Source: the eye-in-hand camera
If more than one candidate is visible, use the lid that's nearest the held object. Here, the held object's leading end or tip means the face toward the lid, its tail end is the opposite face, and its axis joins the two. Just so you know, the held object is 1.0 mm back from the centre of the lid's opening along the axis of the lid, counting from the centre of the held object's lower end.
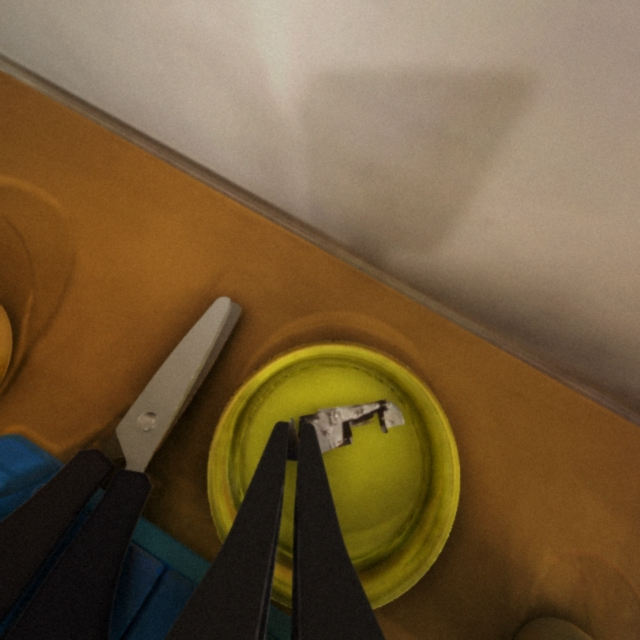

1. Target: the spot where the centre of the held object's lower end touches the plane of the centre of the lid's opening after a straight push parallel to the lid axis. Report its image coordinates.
[290, 434]
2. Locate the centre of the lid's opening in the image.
[336, 464]
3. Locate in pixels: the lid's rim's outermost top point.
[335, 345]
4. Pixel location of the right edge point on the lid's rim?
[453, 463]
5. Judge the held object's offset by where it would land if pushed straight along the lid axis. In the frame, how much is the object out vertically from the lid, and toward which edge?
8.5 mm, toward the top edge
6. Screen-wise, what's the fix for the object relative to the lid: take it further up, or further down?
Take it further down on the screen.
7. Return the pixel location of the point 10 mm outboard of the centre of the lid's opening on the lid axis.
[341, 470]
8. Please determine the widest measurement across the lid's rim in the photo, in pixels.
261
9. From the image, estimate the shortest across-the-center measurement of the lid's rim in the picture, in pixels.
238
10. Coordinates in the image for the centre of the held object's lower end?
[290, 434]
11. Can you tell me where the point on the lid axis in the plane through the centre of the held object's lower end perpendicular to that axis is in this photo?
[337, 465]
